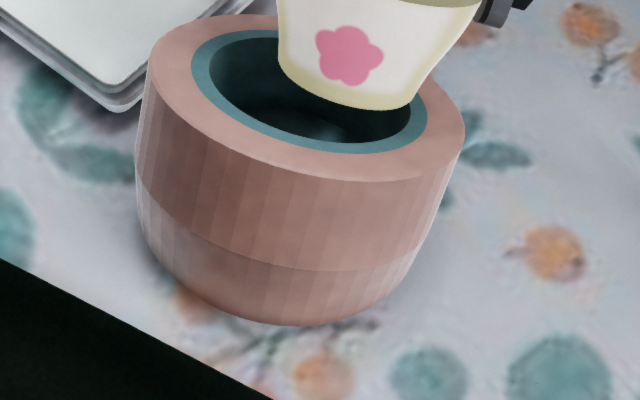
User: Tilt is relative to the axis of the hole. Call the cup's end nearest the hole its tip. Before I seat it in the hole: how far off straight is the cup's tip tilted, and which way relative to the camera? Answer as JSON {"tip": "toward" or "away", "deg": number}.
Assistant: {"tip": "toward", "deg": 3}
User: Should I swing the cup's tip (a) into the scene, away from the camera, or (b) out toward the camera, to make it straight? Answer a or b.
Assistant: a
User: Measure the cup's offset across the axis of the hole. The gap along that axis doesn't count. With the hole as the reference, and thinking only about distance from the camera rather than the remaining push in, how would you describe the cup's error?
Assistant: Further from the camera than the target
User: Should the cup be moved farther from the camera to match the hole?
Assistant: No
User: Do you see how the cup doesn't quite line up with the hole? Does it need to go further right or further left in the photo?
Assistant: It needs to go further left.
